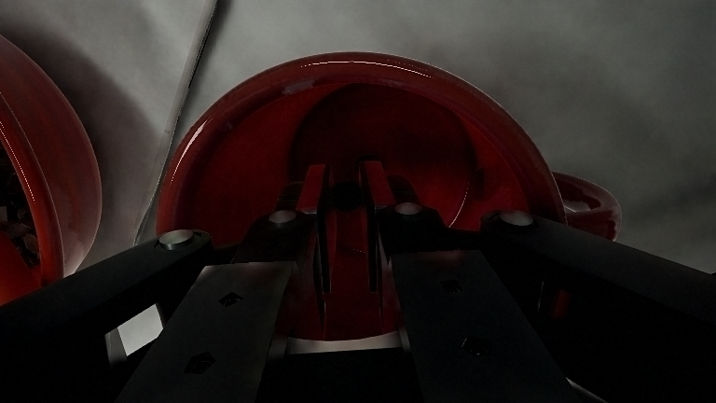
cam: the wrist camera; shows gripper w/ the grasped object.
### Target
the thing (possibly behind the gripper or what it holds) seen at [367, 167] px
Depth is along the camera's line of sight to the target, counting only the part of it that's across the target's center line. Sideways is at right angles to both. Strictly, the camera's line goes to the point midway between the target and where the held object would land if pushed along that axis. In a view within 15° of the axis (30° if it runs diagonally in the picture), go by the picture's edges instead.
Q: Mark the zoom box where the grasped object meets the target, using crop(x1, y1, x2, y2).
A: crop(290, 140, 390, 240)
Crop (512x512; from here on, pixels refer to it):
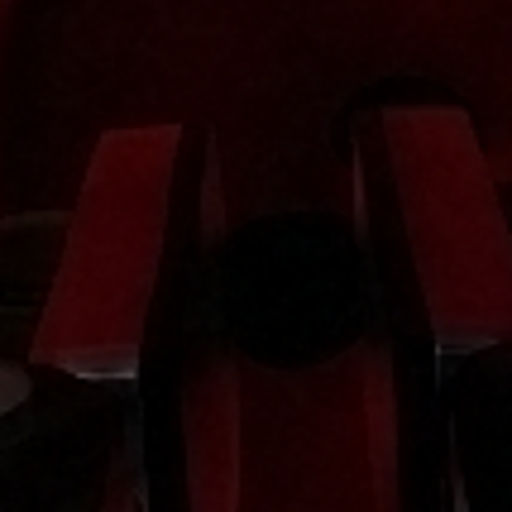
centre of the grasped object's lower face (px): [299, 278]
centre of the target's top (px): [400, 142]
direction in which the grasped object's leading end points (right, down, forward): [0.05, -0.18, 0.98]
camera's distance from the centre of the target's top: 15.1 cm
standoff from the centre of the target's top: 34 mm
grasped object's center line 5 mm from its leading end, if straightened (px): [285, 306]
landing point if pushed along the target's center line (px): [371, 132]
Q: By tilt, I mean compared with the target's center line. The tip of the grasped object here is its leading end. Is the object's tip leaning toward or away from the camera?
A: It's leaning away from the camera.
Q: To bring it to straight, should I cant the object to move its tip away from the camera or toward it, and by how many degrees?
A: Tip toward the camera, 11°
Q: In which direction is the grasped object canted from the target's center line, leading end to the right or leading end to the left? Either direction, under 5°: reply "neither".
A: neither
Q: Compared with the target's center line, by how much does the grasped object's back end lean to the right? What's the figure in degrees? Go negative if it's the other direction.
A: 1
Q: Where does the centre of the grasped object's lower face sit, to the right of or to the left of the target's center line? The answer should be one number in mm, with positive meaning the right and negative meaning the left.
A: -2
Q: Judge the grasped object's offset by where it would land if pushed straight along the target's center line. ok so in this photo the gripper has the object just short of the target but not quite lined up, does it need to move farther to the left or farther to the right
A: farther to the right
